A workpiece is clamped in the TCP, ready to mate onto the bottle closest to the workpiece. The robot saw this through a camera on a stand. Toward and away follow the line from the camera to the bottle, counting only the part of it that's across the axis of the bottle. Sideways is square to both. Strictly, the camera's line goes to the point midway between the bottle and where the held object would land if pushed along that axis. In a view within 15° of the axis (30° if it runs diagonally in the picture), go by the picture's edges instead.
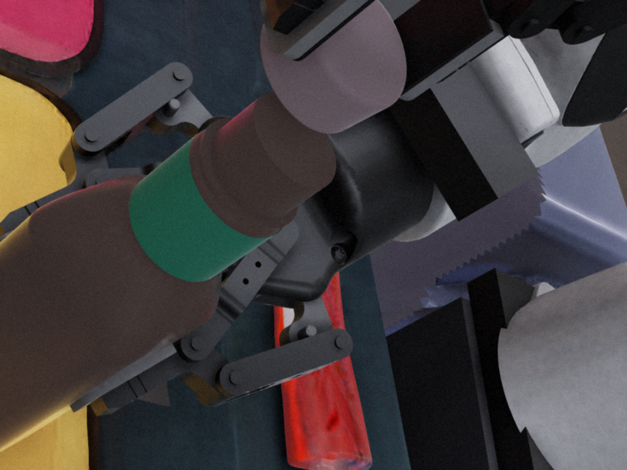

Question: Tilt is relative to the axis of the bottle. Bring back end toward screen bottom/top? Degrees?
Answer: Toward screen top, 8°

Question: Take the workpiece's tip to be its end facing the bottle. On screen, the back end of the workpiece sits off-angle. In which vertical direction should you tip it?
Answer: Up

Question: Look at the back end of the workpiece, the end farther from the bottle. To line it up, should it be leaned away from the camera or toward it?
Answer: Away

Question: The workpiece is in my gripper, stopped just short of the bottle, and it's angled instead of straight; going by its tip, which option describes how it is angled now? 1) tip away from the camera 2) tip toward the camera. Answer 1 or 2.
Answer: 1

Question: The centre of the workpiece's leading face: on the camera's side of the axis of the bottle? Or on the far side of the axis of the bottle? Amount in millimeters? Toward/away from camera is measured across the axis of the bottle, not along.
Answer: far side, 10.9 mm

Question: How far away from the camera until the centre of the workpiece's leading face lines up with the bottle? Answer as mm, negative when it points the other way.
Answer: -10.9
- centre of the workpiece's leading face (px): [310, 69]
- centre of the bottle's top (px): [296, 139]
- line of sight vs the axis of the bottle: 56°
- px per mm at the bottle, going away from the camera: 2.0
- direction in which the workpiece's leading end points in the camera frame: [-0.70, 0.28, 0.66]
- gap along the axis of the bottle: 11.2 mm
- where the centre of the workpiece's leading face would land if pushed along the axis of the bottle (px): [285, 90]
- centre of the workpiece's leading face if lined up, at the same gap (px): [323, 118]
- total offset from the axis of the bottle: 17.0 mm
